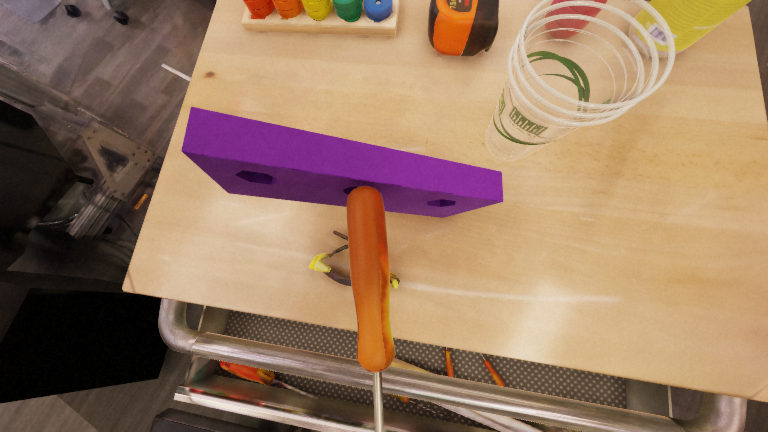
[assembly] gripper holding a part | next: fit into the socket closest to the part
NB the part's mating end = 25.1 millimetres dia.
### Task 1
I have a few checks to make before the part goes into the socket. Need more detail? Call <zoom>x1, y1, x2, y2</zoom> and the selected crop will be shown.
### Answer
<zoom>250, 130, 470, 350</zoom>
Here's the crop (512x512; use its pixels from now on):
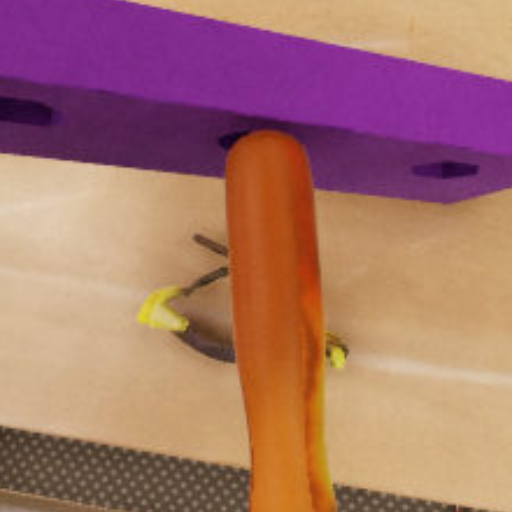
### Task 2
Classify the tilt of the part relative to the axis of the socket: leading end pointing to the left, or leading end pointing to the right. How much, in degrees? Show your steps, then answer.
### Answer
Leading end at [266, 134]
50 mm back along its center line: [276, 308]
If it were straight, that would be at [255, 308]
The difference has a component of 20.1 px to the right
At about 3.67 px/mm, that's 20.1 / 3.67 = 5.5 mm
Its tail end leans asin(5.5 / 50) = 6° that way, so its leading end points to the left
=> 6 degrees left
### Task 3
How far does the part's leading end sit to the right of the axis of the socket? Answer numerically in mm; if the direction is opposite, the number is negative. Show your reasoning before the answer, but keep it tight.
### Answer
Leading end at [266, 134], socket at [259, 145]
Gap along the axis ≈ 1.9 mm
Pushed straight in, it lands at [266, 127]
Its miss has a component of 5.7 px to the right
Scale that way ≈ 3.25 px/mm
Offset = 5.7 / 3.25 = 1.8 mm
=> 1.8
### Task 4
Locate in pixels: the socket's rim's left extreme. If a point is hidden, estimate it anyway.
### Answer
[216, 142]
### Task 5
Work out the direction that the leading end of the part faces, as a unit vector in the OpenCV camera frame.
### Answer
[-0.07, -0.98, 0.21]
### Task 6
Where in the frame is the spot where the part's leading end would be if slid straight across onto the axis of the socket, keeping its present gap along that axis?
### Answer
[259, 150]
